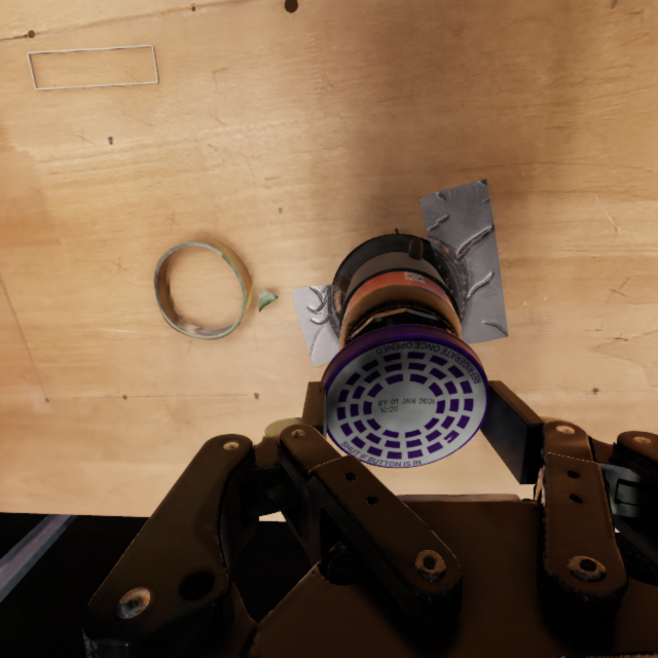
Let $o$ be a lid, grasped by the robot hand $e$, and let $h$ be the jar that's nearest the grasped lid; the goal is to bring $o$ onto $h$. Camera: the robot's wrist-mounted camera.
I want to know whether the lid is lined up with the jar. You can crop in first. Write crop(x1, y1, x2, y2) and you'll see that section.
crop(250, 260, 550, 560)
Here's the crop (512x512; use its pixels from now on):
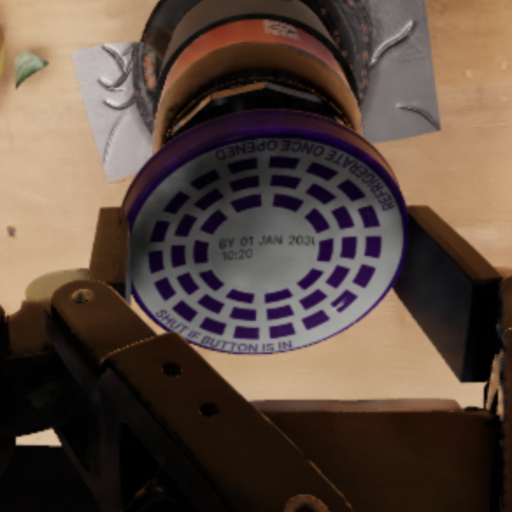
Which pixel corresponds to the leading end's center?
(258, 231)
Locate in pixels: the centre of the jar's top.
(260, 186)
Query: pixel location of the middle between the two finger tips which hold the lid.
(254, 233)
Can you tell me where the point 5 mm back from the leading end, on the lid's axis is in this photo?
(261, 245)
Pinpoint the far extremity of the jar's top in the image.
(268, 274)
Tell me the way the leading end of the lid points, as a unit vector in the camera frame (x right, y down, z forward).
[0.00, -0.49, 0.87]
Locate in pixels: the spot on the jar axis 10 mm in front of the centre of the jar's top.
(261, 201)
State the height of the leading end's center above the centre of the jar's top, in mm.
40.7
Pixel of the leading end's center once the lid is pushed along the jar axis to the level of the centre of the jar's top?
(252, 164)
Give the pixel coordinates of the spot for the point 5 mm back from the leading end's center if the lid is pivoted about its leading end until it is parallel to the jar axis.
(259, 242)
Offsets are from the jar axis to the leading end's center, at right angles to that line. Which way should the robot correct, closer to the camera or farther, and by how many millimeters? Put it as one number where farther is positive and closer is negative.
+7.1 mm
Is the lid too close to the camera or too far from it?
Too close
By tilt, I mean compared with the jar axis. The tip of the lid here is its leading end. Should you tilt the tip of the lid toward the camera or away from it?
away
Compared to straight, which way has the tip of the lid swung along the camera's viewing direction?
Toward the camera
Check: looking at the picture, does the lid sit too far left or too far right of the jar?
Too far left
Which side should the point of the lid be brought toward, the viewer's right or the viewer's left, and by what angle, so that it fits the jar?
The viewer's right, 6°
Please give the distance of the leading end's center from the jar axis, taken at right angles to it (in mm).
7.3
